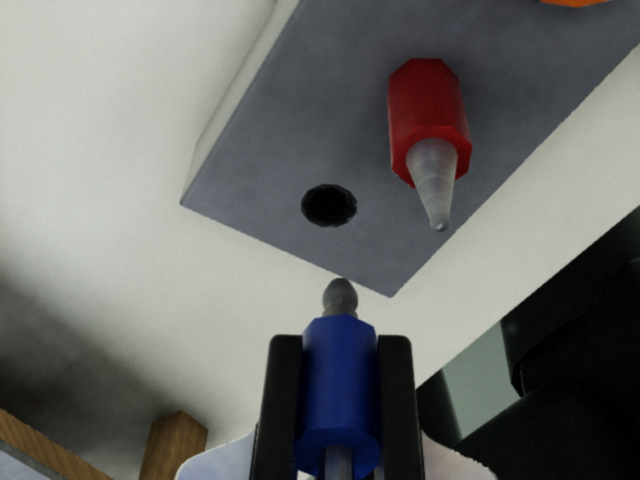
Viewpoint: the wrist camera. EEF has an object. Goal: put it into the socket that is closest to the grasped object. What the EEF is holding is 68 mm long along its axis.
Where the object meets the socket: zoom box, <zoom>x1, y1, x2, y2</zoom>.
<zoom>180, 70, 560, 450</zoom>
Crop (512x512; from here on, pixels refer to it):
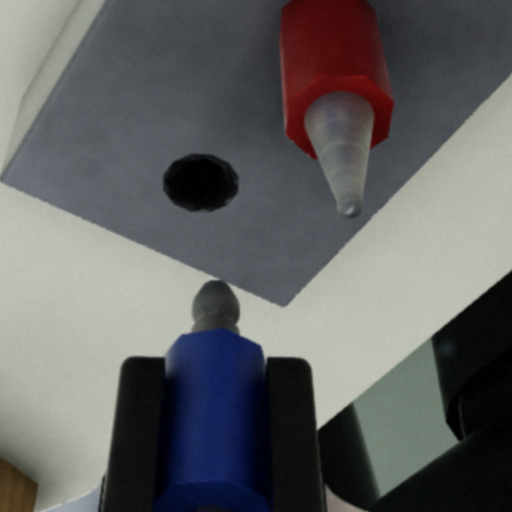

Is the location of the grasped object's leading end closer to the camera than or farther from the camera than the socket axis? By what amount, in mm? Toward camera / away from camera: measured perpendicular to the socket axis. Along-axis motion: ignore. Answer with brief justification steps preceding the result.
Leading end at (216, 289), socket at (200, 183)
Gap along the axis ≈ 35.0 mm
Pushed straight in, it lands at (218, 161)
Its miss has a component of 22.6 px closer to the camera
Scale that way ≈ 3.93 px/mm
Offset = 22.6 / 3.93 = 5.8 mm
Answer: closer, 5.8 mm

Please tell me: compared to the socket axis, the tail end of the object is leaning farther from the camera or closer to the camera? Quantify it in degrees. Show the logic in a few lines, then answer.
Leading end at (216, 289)
30 mm back along its center line: (213, 426)
If it were straight, that would be at (213, 436)
The difference has a component of 9.8 px closer to the camera
At about 4.11 px/mm, that's 9.8 / 4.11 = 2.4 mm
Its tail end leans asin(2.4 / 30) = 5° that way, so its leading end points farther from the camera
Answer: closer, 5°

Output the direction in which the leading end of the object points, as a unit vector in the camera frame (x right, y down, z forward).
[0.04, -0.61, 0.79]

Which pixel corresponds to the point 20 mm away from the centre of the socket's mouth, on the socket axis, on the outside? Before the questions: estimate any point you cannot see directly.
(198, 252)

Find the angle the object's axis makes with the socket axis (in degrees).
5°
